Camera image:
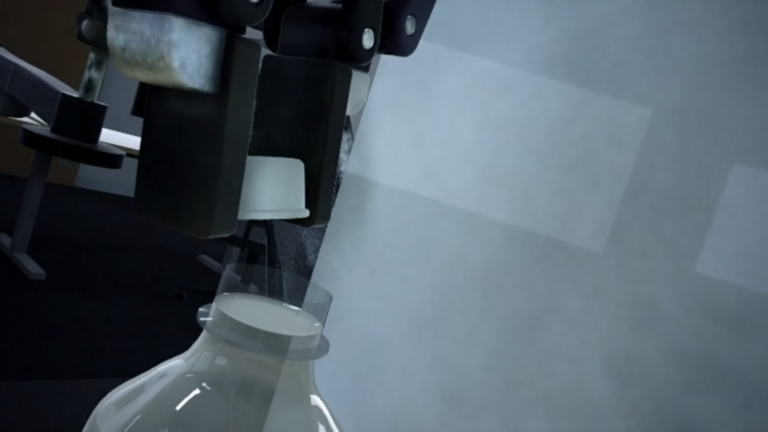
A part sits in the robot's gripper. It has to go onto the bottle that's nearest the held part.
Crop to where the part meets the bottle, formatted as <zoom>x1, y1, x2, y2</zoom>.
<zoom>0, 32, 400, 432</zoom>
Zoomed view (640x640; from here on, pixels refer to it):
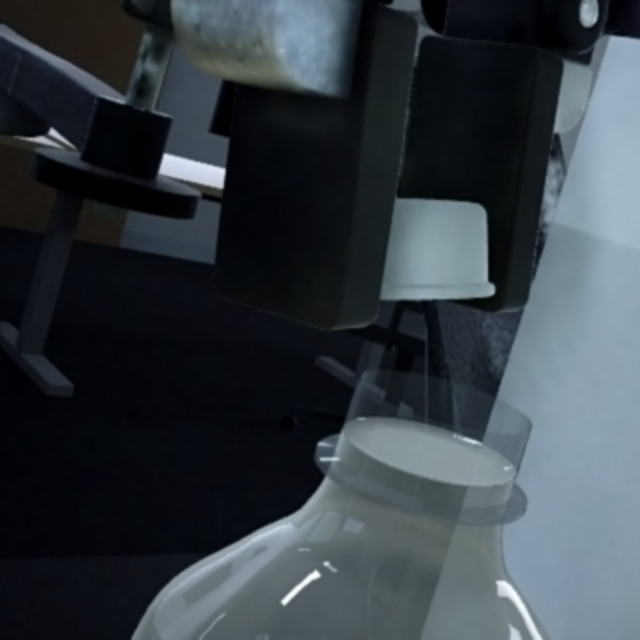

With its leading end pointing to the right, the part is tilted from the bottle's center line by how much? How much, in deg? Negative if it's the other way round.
16

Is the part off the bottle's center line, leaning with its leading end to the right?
Yes

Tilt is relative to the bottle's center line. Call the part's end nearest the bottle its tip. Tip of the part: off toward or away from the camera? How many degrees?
Toward, 5°

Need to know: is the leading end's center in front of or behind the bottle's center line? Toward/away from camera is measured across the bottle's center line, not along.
In front

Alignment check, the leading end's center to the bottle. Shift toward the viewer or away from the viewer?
Away
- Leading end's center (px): (387, 294)
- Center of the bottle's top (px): (431, 449)
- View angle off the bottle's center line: 74 degrees
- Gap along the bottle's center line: 20 mm
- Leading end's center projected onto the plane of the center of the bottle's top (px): (344, 433)
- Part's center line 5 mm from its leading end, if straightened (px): (397, 258)
